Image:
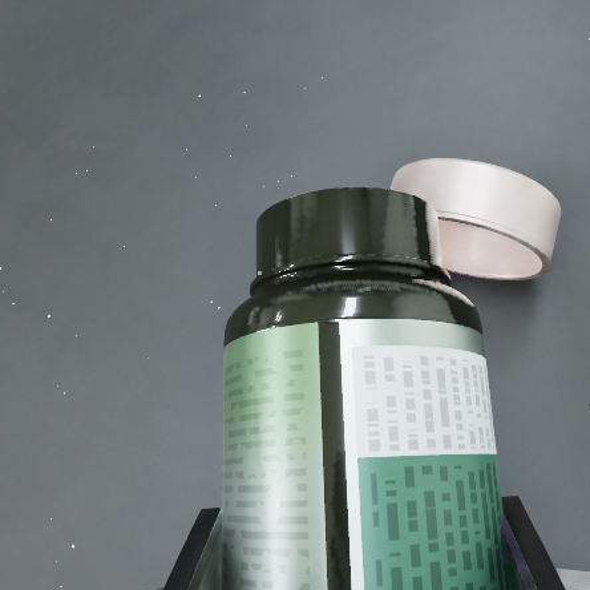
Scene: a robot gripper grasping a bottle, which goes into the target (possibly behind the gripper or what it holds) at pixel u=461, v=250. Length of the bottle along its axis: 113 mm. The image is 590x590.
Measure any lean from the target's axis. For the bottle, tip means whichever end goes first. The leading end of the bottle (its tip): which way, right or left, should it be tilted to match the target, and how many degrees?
Right, 19°

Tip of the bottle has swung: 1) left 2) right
1

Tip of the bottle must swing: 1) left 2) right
2

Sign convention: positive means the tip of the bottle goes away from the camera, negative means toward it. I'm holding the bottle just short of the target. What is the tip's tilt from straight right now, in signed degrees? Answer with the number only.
4

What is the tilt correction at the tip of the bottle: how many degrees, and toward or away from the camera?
4° toward the camera

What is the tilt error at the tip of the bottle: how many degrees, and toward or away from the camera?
4° away from the camera

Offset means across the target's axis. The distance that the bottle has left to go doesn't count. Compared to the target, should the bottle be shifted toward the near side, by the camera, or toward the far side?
Toward the far side, 30 mm.

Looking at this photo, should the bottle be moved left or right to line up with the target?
It should be moved right.
